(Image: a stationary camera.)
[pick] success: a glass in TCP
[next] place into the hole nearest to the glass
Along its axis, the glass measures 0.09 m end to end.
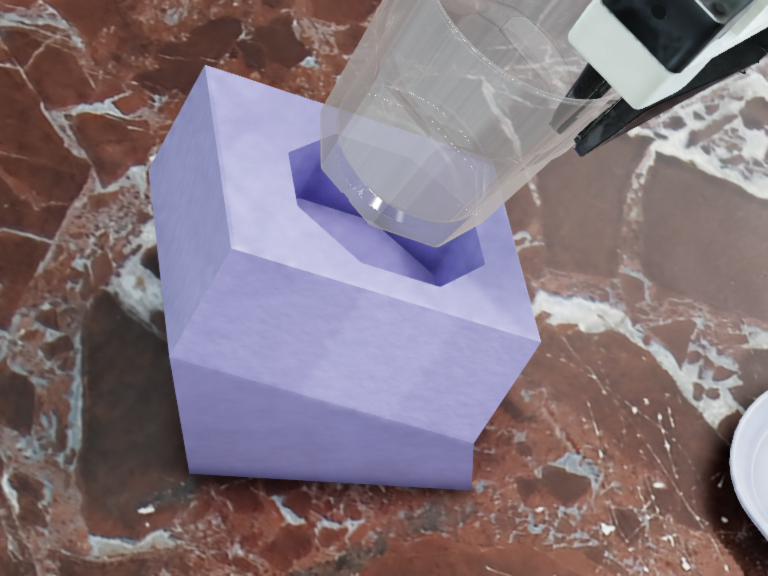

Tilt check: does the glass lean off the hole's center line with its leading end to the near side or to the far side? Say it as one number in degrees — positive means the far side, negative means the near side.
+10.6

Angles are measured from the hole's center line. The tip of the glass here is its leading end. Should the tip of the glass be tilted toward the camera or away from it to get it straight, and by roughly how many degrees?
Toward the camera, 10.6°

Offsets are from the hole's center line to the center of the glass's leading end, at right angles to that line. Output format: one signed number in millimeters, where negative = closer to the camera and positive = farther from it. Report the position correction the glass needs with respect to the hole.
-13.4

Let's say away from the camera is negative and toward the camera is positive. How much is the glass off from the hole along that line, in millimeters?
-13.4 mm

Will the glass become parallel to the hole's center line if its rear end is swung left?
Yes

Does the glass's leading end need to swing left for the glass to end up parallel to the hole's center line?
No

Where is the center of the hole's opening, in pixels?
[386, 208]

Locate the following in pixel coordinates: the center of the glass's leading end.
[399, 169]

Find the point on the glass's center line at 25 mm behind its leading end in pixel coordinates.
[435, 124]

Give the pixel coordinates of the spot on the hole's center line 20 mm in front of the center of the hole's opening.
[413, 163]

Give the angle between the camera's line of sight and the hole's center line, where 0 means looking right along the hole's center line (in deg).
59.5

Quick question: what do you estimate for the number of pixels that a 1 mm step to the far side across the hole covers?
1.5

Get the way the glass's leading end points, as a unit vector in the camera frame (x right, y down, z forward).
[-0.47, 0.57, 0.67]

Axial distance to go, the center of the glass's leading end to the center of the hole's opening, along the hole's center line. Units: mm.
7.6 mm

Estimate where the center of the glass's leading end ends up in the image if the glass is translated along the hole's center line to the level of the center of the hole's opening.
[389, 186]
